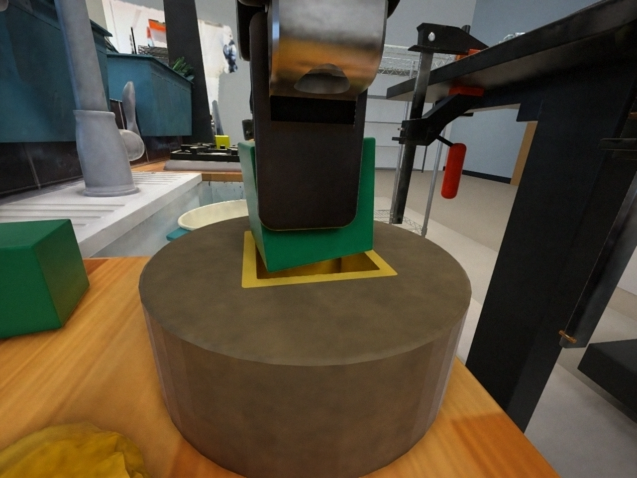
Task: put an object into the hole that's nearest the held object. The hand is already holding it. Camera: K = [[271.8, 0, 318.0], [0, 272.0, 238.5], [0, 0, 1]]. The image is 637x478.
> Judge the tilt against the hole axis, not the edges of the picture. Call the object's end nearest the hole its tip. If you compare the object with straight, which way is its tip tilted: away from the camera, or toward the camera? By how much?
Away from the camera, 2 degrees

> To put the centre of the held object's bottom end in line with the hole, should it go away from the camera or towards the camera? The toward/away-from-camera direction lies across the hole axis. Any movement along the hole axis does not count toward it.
Towards

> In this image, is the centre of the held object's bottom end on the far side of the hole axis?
Yes

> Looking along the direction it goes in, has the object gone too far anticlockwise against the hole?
Yes

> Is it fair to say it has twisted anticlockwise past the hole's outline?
Yes

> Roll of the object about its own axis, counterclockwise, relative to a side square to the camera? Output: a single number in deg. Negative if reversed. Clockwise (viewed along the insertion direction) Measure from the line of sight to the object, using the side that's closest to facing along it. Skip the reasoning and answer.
17

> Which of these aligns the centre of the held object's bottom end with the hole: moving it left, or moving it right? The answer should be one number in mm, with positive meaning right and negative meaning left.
0.9

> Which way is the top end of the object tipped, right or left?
It's tipped left.

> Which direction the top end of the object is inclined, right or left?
It is inclined to the left.

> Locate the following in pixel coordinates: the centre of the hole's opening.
[309, 249]

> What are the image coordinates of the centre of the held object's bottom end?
[306, 242]

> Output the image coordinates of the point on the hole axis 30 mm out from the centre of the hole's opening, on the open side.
[312, 143]

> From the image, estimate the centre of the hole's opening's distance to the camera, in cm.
8.2 cm

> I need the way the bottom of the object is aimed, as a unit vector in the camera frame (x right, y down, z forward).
[0.05, 0.92, 0.38]

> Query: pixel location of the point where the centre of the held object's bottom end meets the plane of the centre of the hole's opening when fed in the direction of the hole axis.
[306, 247]
